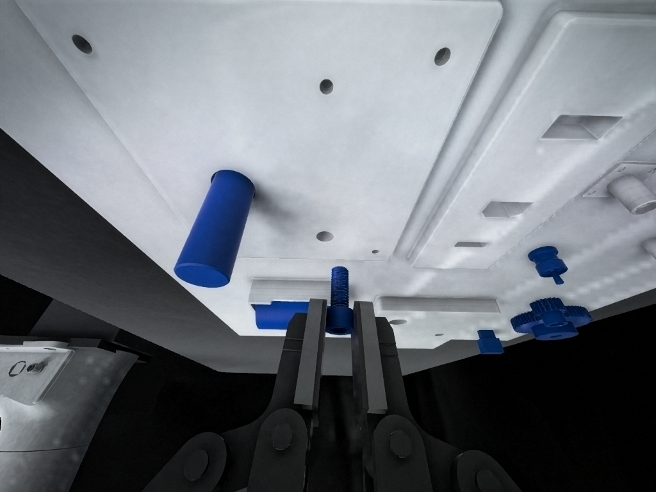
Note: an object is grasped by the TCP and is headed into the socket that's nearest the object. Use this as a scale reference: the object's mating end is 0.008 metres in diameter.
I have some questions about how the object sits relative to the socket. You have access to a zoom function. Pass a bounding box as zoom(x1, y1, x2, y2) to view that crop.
zoom(270, 200, 430, 360)
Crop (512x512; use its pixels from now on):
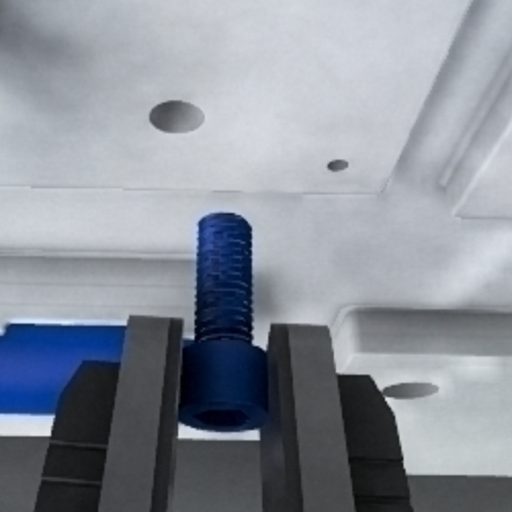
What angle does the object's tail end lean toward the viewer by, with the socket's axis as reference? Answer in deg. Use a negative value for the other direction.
2.4
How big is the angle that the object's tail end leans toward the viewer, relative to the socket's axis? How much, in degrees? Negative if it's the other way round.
2.4
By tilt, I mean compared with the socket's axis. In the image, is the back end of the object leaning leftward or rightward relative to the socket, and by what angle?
Leftward, 1.6°
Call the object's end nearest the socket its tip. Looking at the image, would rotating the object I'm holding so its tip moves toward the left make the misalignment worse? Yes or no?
No
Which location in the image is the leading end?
[224, 225]
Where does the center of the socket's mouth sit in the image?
[177, 118]
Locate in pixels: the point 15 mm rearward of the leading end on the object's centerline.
[223, 320]
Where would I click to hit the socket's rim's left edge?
[149, 118]
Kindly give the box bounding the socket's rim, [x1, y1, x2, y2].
[149, 101, 204, 134]
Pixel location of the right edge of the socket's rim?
[204, 118]
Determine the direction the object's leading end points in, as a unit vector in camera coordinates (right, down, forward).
[0.04, -0.80, 0.60]
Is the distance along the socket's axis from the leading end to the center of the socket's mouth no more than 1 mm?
no
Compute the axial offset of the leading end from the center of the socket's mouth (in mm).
20.0
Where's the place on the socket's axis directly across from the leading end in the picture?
[174, 225]
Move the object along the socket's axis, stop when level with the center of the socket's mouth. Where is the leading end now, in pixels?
[222, 118]
